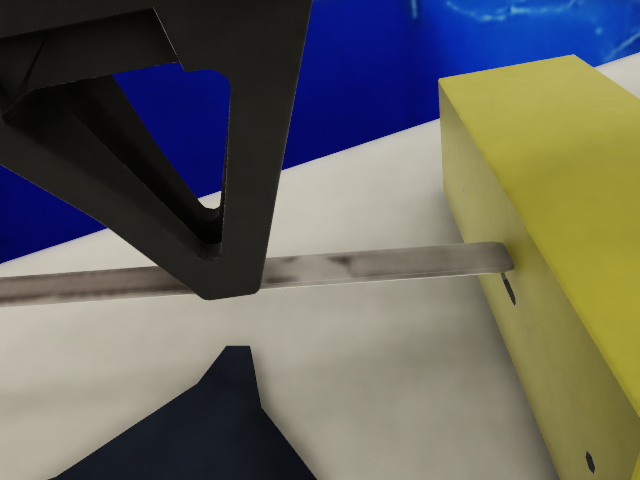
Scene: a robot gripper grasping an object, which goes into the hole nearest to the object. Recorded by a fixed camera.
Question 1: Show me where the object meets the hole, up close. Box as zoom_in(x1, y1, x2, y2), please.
zoom_in(340, 130, 540, 330)
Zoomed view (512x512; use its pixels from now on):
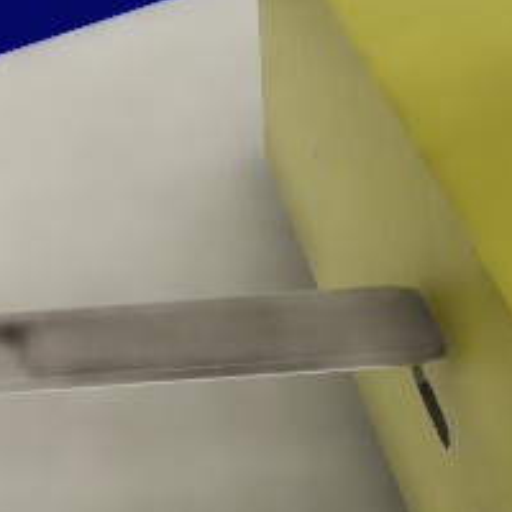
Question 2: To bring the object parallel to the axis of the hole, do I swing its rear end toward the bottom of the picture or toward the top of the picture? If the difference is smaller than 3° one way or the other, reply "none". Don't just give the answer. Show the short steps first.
Leading end at (430, 321)
30 mm back along its center line: (121, 343)
If it were straight, that would be at (122, 365)
The difference has a component of 21.0 px toward the top of the picture
At about 10.13 px/mm, that's 21.0 / 10.13 = 2.1 mm
Its rear end leans asin(2.1 / 30) = 4° that way, so its leading end points toward the bottom of the picture
=> Down
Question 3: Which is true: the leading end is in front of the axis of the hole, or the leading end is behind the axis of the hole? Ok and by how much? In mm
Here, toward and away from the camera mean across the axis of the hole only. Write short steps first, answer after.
Leading end at (430, 321), hole at (429, 399)
Gap along the axis ≈ 0.3 mm
Pushed straight in, it lands at (433, 321)
Its miss has a component of 17.7 px toward the viewer
Scale that way ≈ 2.53 px/mm
Offset = 17.7 / 2.53 = 7.0 mm
=> 7.0 mm in front
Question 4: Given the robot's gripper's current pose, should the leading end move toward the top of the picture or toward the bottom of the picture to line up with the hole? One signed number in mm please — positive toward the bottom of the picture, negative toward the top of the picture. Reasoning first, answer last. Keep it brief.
Leading end at (430, 321), hole at (429, 399)
Gap along the axis ≈ 0.3 mm
Pushed straight in, it lands at (433, 321)
Its miss has a component of 76.5 px toward the top of the picture
Scale that way ≈ 10.11 px/mm
Offset = 76.5 / 10.11 = 7.6 mm
=> 7.6
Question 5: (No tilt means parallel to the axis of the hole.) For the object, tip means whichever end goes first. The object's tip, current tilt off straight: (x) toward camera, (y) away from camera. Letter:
y
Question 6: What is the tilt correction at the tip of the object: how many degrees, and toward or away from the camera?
4° toward the camera
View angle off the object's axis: 72°
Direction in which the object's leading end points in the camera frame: [1.00, -0.07, -0.04]
